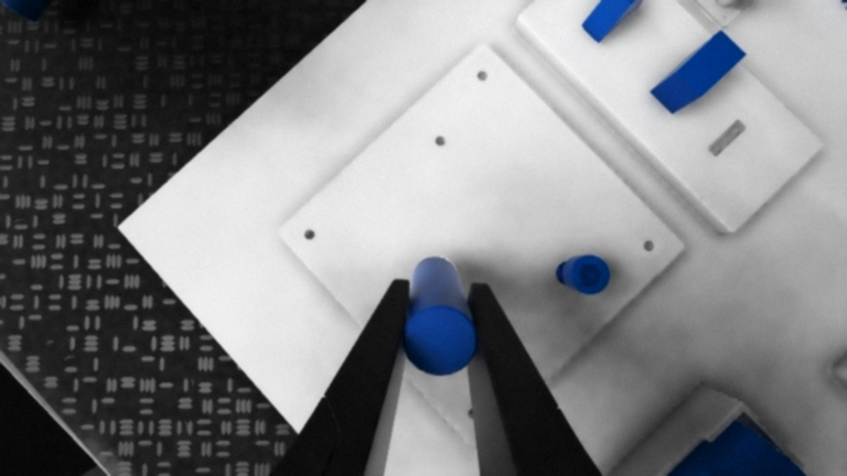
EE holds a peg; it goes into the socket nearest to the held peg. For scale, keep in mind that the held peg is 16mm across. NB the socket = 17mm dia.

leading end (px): (435, 279)
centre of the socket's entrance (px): (436, 279)
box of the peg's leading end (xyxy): [412, 257, 459, 302]
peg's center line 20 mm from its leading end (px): (437, 298)
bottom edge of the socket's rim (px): (436, 302)
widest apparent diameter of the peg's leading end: 47 px
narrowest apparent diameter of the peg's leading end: 45 px
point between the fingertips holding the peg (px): (434, 292)
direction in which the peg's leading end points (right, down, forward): [0.01, -0.16, 0.99]
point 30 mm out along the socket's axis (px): (437, 284)
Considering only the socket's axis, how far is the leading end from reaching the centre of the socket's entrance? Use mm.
Can't tell exactly from nearly end-on: about 9 to 25 mm. A look from the side would settle it.
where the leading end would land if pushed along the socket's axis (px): (435, 277)
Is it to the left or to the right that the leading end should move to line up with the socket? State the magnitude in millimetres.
0.3 mm right
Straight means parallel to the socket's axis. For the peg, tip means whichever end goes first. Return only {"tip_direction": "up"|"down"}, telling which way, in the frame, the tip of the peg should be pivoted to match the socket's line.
{"tip_direction": "down"}
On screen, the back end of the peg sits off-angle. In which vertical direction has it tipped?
Down
